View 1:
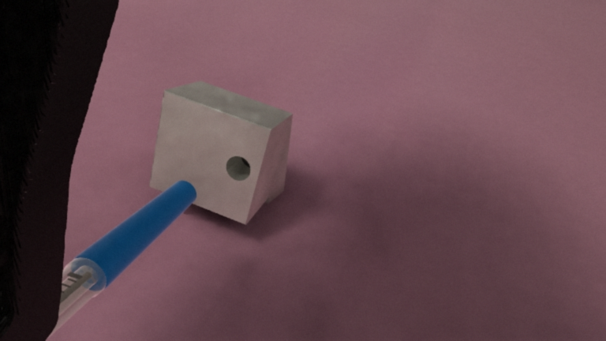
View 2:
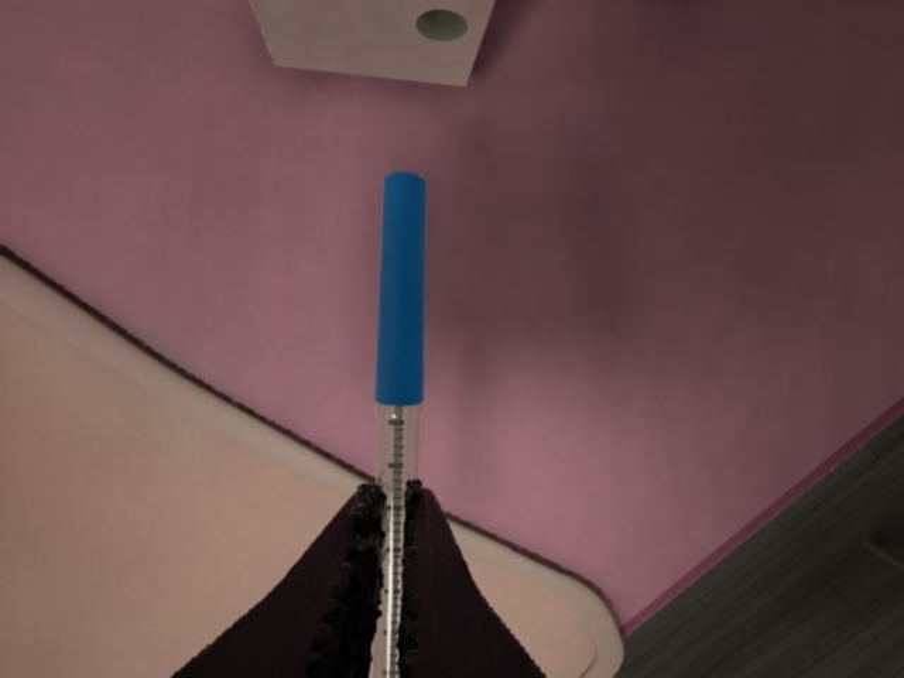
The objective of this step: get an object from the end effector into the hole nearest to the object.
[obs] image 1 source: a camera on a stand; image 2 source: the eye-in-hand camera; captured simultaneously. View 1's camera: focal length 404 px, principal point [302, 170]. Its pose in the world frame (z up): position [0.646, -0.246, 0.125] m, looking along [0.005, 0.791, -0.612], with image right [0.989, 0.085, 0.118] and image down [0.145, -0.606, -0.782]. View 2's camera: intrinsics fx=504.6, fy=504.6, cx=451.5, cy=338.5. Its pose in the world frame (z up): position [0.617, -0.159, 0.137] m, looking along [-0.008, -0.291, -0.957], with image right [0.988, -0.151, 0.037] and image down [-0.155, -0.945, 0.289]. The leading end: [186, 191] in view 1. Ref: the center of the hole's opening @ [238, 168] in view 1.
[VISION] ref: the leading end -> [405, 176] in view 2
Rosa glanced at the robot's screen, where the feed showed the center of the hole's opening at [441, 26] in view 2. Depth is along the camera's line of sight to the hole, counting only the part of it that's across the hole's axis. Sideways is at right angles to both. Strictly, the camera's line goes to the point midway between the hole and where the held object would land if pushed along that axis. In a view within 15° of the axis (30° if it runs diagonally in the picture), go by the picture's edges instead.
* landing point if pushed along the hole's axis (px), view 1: [224, 163]
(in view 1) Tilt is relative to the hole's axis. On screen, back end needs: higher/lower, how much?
Higher, 3°
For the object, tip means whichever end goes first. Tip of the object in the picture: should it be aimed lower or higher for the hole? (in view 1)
lower
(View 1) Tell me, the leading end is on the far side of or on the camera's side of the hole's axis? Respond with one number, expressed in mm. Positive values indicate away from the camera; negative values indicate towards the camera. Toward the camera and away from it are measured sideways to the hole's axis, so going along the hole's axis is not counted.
+3.1
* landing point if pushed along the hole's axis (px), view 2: [410, 22]
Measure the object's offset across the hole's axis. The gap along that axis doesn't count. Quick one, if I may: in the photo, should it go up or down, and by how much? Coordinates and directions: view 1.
Down, 4.7 mm
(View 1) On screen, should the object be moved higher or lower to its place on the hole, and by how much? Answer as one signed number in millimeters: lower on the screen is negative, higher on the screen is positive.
-4.7 mm
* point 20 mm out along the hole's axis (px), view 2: [437, 136]
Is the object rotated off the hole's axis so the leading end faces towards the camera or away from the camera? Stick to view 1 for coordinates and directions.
towards
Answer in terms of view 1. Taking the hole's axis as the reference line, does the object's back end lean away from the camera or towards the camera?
away
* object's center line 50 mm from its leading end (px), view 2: [397, 448]
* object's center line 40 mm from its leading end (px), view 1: [92, 271]
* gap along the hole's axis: 27.6 mm
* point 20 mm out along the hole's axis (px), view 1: [214, 188]
